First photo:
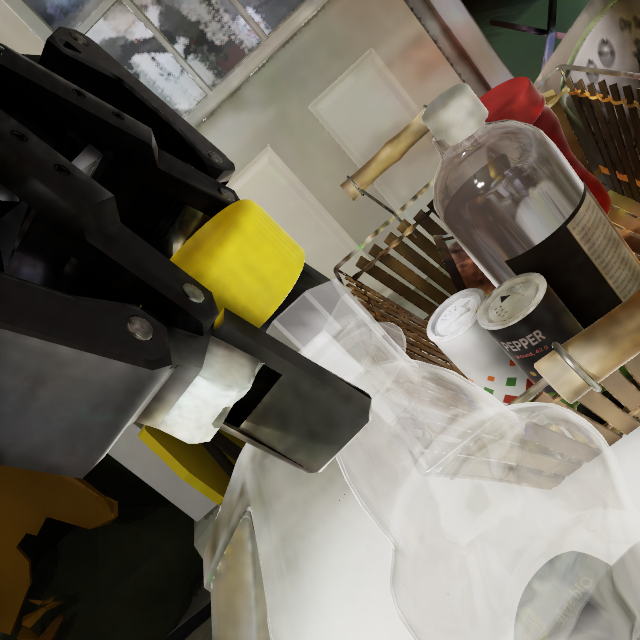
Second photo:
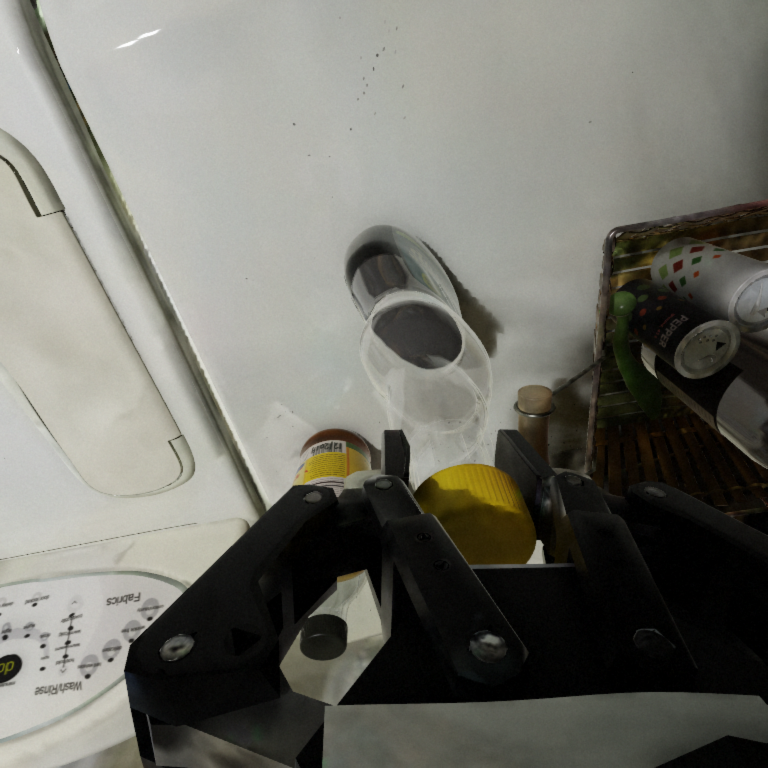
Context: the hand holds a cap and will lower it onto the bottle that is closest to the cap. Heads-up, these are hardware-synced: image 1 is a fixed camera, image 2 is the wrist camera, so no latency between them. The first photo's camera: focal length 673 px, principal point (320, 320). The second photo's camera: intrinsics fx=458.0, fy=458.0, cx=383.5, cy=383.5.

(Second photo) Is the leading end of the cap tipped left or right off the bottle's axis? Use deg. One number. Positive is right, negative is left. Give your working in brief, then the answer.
Leading end at (464, 507)
10 mm back along its center line: (471, 532)
If it were straight, that would be at (472, 532)
The difference has a component of 0.0 px left
At about 3.47 px/mm, that's 0.0 / 3.47 = 0.0 mm
Its rear end leans asin(0.0 / 10) = 0° that way
Answer: 0
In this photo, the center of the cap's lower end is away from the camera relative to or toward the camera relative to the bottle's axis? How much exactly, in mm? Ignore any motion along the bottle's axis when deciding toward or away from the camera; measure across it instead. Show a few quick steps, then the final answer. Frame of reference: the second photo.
The second photo: leading end at (464, 507), bottle at (458, 492)
The first photo: leading end at (247, 304), bottle at (296, 325)
Let g be the gap along the axis, d the offset away from the second photo's camera, and s the offset to the right in the second photo
s ≈ 0.8 mm
In the second photo it looks 4.8 mm out along the axis: 0.71 g + 0.7 d = 4.8
In the first photo it looks 4.4 mm across the axis (down is positive): -1.0 d - 0.09 s = 4.4
Solving: g = 11.2 mm, d = -4.5 mm
Answer: Toward, 4.5 mm
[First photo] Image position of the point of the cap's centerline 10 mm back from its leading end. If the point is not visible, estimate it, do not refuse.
(215, 274)
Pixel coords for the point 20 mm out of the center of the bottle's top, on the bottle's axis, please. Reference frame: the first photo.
(234, 264)
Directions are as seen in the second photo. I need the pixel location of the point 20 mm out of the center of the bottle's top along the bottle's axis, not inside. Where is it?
(471, 540)
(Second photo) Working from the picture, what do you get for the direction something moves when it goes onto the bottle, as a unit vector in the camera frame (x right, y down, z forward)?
[-0.05, -0.51, 0.86]
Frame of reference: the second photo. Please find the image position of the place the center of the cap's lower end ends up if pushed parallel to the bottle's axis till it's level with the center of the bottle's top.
(457, 482)
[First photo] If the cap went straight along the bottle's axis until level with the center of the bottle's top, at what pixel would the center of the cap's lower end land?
(281, 337)
